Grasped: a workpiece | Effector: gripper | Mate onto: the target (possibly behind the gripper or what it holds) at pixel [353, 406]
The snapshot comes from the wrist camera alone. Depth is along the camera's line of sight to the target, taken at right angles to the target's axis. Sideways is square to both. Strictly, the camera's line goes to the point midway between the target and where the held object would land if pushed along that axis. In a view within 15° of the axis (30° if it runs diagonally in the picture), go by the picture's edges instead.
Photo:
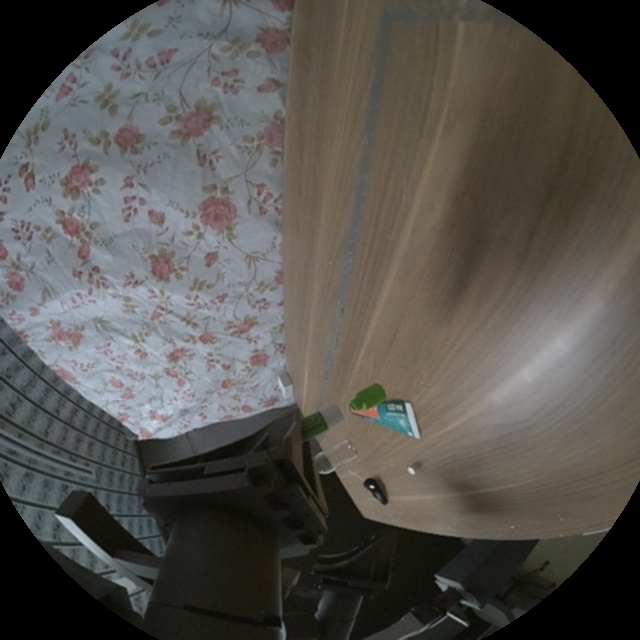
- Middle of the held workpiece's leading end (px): (339, 412)
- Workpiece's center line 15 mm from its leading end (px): (322, 421)
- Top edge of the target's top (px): (350, 400)
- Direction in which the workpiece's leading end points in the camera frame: [0.89, -0.36, 0.27]
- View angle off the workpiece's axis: 79.4 degrees
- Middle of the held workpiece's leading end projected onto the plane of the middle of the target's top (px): (352, 405)
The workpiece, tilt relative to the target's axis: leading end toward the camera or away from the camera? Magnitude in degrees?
6.4 degrees toward
